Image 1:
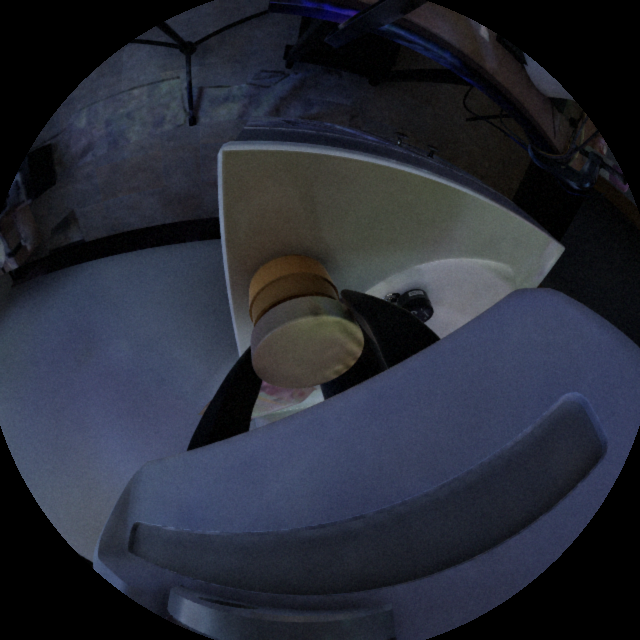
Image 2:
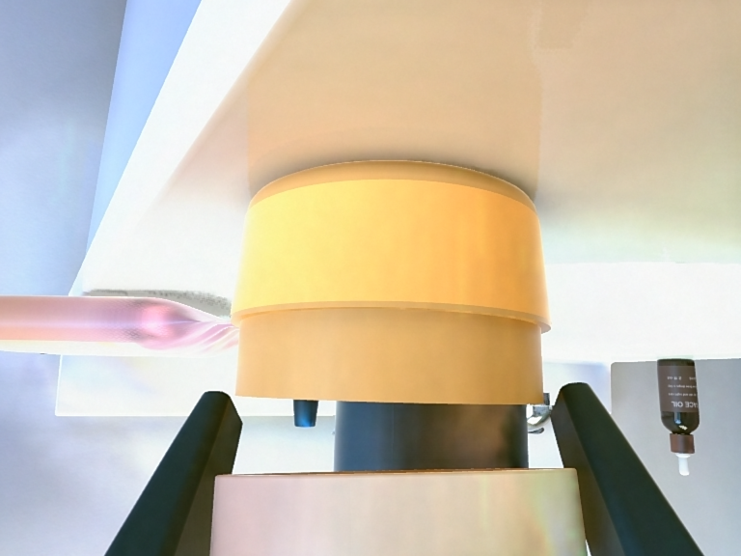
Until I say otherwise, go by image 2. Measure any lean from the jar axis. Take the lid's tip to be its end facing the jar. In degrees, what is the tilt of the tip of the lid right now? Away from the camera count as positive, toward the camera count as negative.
+8°
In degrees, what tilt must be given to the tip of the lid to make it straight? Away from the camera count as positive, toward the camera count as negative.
-8°
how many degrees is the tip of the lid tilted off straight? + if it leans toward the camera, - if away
-8°
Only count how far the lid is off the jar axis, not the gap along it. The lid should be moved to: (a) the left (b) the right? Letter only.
a
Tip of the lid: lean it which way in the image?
Right
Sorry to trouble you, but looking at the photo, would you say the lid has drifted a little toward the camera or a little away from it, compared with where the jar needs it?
toward
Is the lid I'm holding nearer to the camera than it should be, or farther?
It's nearer than it should be.
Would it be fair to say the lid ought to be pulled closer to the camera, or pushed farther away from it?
pushed
